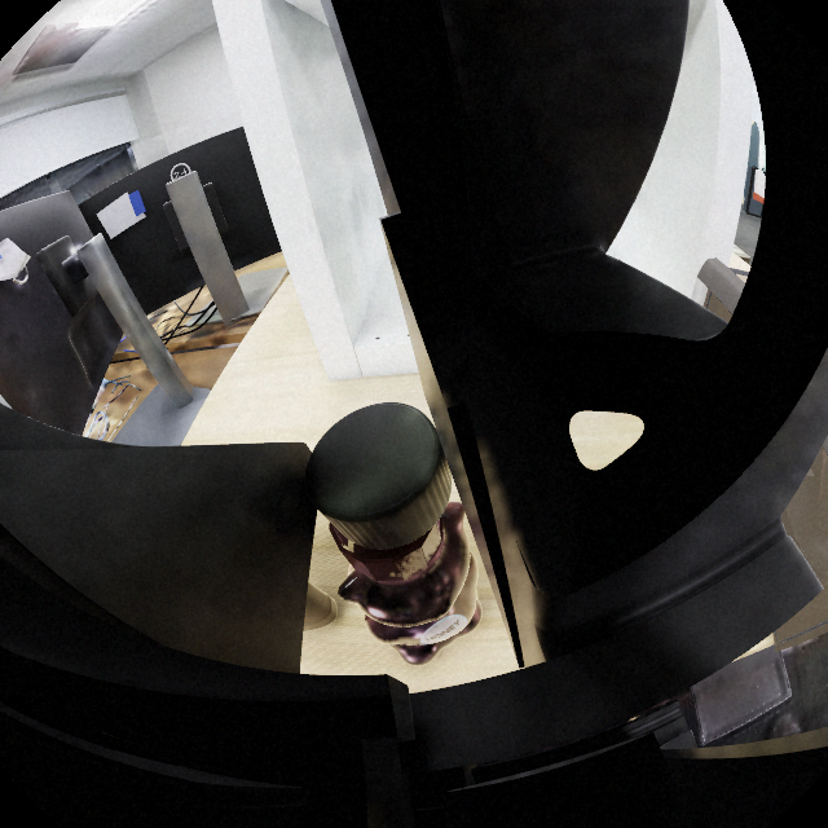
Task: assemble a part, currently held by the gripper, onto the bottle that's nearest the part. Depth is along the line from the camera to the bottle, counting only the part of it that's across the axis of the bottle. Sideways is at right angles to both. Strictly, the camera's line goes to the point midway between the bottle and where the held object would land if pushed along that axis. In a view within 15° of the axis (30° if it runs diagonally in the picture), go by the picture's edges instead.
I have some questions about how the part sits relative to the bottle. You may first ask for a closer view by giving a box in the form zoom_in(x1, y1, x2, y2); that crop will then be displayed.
zoom_in(270, 390, 490, 610)
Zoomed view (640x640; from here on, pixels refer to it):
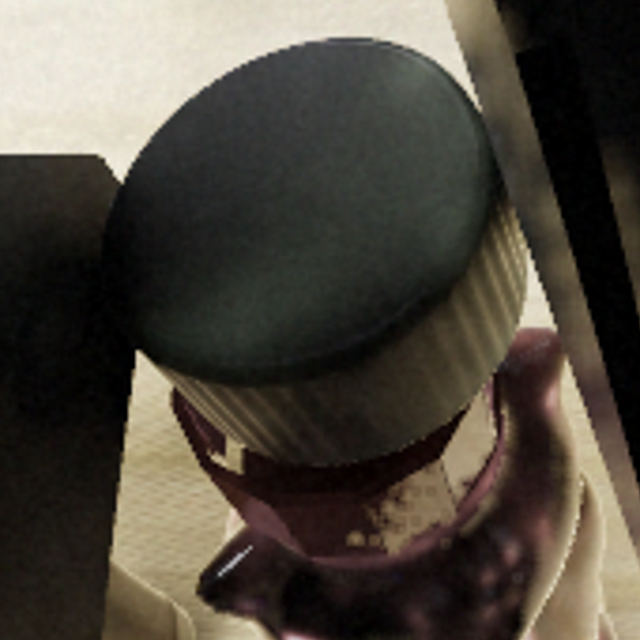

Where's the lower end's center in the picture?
(345, 289)

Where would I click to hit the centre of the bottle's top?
(322, 360)

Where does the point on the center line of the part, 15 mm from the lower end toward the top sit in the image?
(296, 216)

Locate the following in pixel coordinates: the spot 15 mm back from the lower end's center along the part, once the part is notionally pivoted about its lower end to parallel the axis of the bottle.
(313, 201)

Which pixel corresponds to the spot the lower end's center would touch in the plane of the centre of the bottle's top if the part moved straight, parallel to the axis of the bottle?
(355, 316)

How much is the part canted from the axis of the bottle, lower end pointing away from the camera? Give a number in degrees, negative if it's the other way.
3

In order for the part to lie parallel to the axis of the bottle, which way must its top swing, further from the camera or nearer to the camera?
further

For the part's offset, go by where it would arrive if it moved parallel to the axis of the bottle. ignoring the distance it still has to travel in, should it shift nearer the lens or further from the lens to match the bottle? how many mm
nearer the lens, 3.5 mm

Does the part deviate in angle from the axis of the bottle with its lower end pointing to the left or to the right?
right

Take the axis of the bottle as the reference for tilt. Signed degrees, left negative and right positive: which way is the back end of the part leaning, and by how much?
-8°

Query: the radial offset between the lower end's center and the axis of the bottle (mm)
6.2 mm
